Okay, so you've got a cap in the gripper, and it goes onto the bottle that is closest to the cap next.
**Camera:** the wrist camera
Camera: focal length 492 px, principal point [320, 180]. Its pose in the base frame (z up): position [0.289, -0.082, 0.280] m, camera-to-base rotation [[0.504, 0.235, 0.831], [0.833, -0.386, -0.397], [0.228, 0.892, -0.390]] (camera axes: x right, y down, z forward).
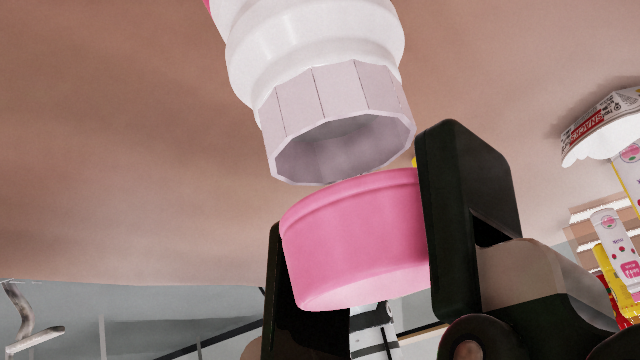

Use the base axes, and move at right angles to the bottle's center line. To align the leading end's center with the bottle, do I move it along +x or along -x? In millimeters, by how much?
6.1 mm -x
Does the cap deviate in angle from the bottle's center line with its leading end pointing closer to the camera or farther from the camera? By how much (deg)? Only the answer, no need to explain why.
1° closer
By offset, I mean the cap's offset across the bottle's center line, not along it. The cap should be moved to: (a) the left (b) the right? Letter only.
a
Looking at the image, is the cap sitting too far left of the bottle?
No
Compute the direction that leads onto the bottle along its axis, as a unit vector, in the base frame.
[0.00, 0.00, -1.00]
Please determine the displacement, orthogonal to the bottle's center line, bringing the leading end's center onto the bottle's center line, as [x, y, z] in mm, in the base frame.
[-6.1, 0.8, 0.0]
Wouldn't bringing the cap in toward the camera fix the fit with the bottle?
Yes
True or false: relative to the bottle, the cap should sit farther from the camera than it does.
False
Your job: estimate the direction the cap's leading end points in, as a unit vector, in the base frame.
[-0.01, 0.01, -1.00]
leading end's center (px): [364, 205]
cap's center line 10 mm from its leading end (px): [376, 247]
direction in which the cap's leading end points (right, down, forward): [-0.22, -0.90, 0.38]
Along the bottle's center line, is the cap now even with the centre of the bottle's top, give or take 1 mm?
no
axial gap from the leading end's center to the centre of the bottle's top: 11.2 mm
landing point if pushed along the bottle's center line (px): [351, 161]
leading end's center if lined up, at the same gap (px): [355, 198]
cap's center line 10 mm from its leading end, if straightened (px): [376, 247]
